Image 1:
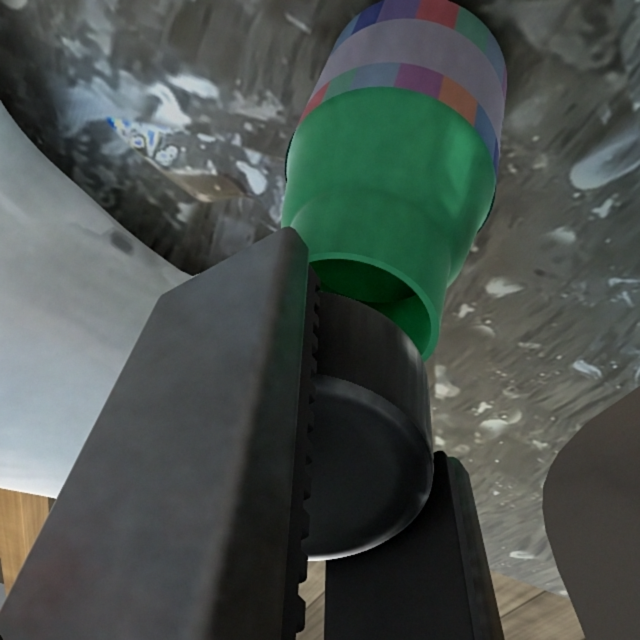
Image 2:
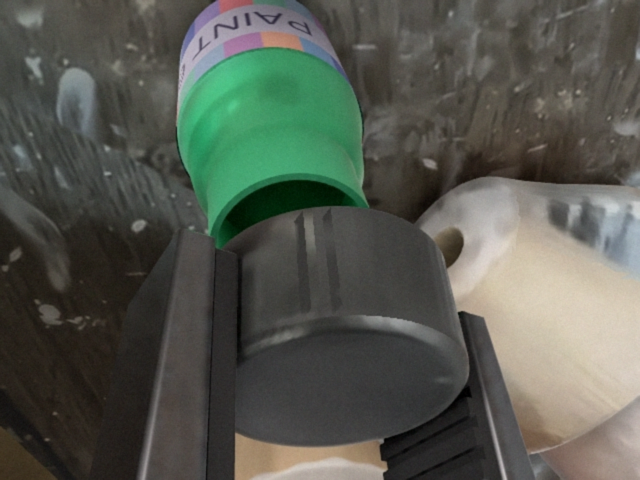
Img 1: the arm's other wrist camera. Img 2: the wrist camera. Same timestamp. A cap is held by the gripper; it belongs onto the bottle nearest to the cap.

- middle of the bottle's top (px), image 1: (349, 322)
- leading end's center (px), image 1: (304, 389)
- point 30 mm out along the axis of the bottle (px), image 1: (304, 483)
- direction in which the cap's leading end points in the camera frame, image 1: [0.05, -0.59, 0.80]
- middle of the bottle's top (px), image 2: (293, 245)
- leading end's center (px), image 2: (325, 288)
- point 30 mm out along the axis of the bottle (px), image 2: (322, 386)
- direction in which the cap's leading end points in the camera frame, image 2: [-0.08, -0.76, 0.65]
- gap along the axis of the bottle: 14 mm
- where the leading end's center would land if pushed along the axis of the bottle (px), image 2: (311, 231)
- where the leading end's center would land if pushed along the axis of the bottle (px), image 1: (325, 322)
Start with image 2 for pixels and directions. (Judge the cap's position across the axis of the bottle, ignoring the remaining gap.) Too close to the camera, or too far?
Too close.
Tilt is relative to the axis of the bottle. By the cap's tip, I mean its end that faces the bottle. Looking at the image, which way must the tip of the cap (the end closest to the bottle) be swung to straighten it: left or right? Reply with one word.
left
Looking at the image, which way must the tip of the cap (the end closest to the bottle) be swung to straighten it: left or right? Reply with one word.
left
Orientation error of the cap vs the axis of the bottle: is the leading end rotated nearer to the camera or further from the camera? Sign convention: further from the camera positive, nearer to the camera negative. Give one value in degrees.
-11
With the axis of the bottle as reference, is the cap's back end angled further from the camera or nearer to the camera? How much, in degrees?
11° further
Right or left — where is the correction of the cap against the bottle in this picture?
Left
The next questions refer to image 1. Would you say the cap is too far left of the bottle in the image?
Yes
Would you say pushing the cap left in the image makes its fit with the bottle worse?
Yes
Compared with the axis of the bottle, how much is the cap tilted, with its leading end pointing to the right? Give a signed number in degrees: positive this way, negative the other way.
-8
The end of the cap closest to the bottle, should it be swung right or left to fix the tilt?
It should be swung right.
